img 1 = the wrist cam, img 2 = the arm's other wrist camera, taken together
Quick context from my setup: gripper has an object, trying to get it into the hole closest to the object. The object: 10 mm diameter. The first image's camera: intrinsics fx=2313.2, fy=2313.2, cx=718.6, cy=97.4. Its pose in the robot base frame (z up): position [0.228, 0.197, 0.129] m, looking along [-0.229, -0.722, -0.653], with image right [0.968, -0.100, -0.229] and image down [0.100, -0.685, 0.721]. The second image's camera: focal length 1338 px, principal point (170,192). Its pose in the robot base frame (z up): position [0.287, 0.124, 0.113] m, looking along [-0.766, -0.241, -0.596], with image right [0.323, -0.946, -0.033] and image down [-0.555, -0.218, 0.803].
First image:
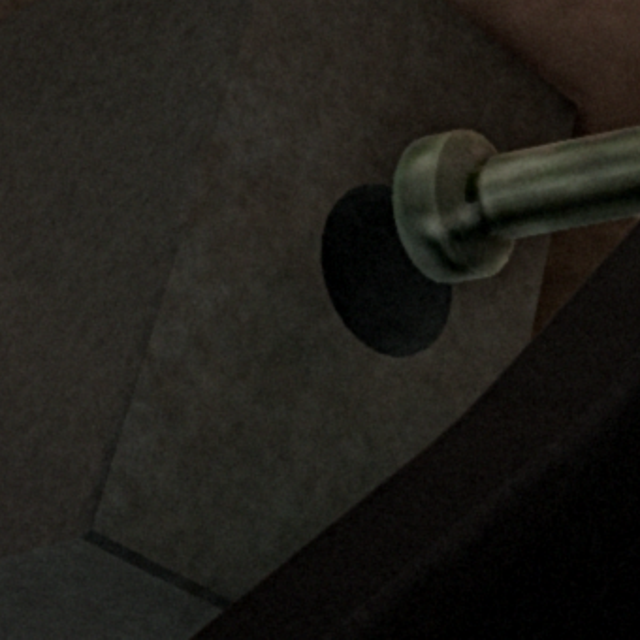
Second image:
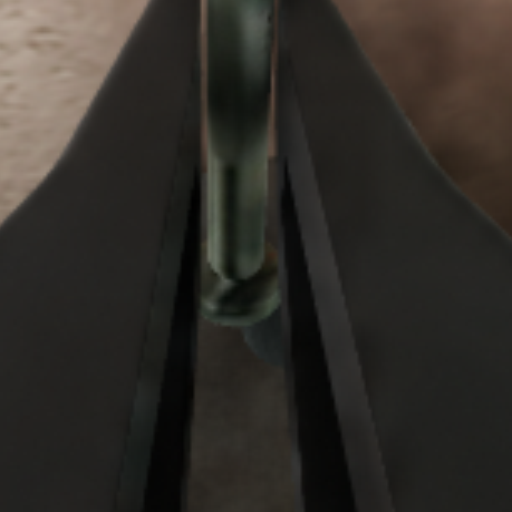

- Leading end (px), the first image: (427,211)
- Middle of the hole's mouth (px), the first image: (388,269)
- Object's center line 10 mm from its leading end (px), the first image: (551,187)
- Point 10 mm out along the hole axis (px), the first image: (487,236)
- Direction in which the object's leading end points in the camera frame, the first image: [-0.88, 0.18, 0.43]
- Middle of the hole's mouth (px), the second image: (298,318)
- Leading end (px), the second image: (235,292)
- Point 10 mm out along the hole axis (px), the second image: (284,271)
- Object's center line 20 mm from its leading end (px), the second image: (237,171)
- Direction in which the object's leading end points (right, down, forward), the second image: [0.03, 0.64, 0.77]
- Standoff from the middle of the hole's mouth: 10 mm
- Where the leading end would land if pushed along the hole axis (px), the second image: (251,338)
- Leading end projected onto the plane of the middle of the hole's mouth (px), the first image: (328,246)

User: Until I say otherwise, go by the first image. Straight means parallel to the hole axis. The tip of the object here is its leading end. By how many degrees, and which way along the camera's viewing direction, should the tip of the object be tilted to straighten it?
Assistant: 9° away from the camera

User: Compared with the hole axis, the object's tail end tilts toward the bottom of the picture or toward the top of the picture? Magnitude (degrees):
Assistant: 7 deg down

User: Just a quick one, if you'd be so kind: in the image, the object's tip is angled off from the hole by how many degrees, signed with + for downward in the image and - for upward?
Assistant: -7°

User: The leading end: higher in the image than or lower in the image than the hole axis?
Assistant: Higher

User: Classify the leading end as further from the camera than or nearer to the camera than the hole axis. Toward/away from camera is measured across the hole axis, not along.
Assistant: Nearer

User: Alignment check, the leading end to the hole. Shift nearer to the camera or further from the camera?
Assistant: Further
